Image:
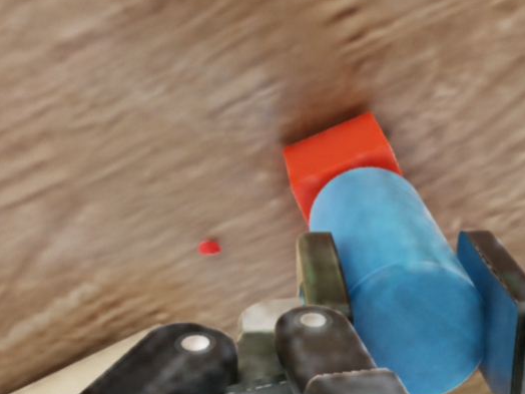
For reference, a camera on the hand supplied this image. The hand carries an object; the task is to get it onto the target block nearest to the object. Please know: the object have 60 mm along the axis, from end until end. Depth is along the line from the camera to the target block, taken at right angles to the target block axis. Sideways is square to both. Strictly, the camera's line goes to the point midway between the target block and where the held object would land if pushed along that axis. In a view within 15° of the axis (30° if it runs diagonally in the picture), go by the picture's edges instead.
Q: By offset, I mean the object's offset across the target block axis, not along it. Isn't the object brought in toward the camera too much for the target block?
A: Yes
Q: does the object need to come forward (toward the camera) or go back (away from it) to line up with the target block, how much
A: back, 15.0 mm
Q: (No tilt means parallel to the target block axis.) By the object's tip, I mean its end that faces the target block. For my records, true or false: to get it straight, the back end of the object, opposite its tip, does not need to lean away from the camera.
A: False
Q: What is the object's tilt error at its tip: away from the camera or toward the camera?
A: The tip is off by 5° away from the camera.
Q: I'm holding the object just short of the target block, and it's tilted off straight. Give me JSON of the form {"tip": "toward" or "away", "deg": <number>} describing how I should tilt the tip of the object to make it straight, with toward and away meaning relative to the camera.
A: {"tip": "toward", "deg": 5}
